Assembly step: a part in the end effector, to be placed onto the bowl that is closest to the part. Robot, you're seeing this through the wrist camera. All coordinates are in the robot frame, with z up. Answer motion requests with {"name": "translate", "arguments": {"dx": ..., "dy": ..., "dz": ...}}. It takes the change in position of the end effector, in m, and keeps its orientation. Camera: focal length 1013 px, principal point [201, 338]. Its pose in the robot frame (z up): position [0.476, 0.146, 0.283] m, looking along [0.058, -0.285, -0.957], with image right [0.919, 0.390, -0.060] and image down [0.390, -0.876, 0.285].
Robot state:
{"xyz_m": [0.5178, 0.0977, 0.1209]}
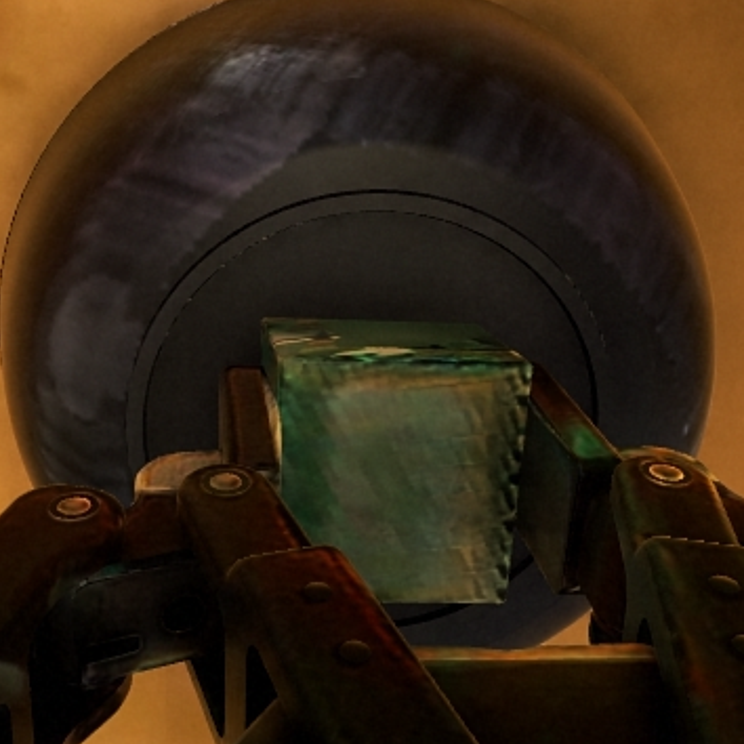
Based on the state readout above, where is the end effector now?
[0.5178, 0.0977, 0.1209]

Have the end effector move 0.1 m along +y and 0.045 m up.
{"name": "translate", "arguments": {"dx": 0.0000, "dy": 0.1000, "dz": 0.0450}}

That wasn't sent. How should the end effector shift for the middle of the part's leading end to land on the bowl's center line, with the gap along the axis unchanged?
{"name": "translate", "arguments": {"dx": 0.0024, "dy": -0.0042, "dz": 0.0000}}
